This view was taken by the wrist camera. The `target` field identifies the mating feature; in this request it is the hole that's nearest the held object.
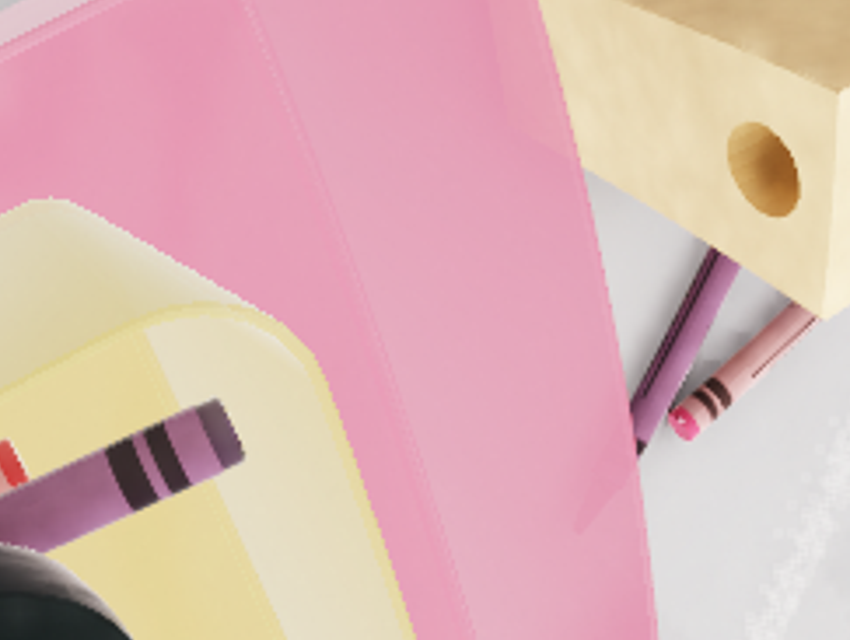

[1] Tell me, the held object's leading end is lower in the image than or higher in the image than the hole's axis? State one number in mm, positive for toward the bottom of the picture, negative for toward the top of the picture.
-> -2.1

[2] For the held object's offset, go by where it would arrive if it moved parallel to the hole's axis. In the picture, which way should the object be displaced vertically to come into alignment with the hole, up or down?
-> Down

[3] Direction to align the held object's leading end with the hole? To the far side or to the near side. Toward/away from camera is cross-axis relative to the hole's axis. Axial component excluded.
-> Near side

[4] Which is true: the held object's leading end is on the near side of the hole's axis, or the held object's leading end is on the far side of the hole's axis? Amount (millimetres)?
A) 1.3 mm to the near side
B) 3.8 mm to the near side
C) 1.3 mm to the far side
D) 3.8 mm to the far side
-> D

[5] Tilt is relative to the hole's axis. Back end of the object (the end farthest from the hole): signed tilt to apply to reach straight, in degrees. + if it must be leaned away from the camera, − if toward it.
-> -9°

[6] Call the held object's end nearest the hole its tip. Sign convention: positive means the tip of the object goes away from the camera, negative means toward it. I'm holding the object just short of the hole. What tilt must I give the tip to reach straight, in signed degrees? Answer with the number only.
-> 9
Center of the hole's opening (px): (762, 169)
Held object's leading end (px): (233, 427)
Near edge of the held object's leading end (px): (233, 426)
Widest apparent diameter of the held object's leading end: 72 px
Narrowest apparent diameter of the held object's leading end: 1 px
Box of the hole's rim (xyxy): [726, 121, 800, 217]
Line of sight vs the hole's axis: 50°

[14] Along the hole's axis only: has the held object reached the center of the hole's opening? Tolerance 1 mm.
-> No
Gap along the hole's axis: 77.9 mm
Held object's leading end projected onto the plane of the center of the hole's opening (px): (740, 164)
